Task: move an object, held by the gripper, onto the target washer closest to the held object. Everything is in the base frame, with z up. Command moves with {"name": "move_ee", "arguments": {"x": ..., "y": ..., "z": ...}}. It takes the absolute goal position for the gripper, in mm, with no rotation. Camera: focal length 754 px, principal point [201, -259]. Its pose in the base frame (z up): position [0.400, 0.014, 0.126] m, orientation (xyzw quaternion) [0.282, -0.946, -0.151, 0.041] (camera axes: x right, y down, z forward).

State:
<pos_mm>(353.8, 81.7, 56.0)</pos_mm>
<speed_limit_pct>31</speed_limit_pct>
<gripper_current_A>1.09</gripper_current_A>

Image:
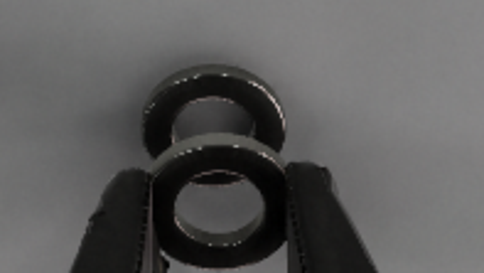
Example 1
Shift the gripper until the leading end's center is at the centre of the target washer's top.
{"name": "move_ee", "arguments": {"x": 355.5, "y": 80.4, "z": 48.2}}

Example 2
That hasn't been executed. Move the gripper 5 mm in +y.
{"name": "move_ee", "arguments": {"x": 353.8, "y": 86.7, "z": 56.0}}

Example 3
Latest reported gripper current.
1.09 A
